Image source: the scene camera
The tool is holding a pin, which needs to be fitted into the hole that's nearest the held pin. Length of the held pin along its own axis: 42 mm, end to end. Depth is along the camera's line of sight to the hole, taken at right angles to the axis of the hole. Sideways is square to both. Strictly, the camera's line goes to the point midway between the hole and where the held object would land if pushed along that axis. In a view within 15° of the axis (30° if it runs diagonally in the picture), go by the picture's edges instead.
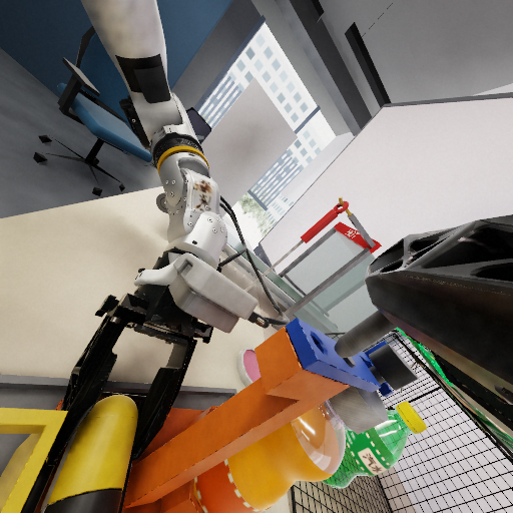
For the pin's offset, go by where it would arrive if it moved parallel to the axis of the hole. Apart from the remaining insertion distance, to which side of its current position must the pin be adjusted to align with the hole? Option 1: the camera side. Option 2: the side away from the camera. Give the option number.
2
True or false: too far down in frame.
True
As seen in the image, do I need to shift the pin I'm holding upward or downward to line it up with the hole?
upward
